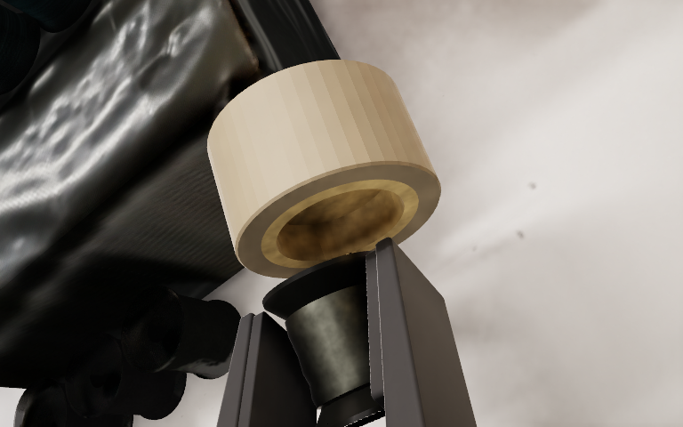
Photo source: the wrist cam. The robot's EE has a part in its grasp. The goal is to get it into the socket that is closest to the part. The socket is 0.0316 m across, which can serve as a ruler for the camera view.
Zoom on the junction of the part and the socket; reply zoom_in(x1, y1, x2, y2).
zoom_in(130, 67, 490, 427)
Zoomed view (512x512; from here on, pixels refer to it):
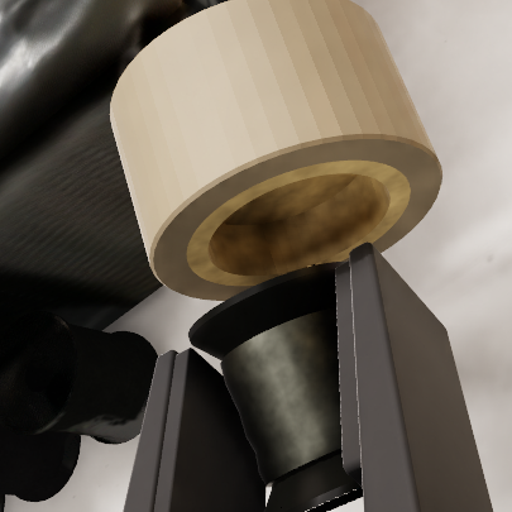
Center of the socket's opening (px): (300, 228)
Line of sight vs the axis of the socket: 64°
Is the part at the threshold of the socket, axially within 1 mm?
No
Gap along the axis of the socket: 0.8 cm
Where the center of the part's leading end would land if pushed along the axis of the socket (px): (261, 263)
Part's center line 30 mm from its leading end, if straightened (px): (330, 472)
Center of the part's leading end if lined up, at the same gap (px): (314, 268)
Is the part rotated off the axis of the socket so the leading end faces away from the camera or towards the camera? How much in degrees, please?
Towards, 9°
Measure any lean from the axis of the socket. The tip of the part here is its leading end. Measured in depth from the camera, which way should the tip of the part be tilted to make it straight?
Away from the camera
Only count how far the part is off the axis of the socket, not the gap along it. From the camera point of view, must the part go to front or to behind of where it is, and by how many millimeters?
To front, 8 mm
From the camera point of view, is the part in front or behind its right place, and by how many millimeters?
Behind, 8 mm
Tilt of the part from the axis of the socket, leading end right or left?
Left
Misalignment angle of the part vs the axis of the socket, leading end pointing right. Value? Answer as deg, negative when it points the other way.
-3
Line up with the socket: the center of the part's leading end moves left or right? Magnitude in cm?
Right, 0.8 cm
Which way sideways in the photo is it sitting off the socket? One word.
left
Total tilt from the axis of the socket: 9°
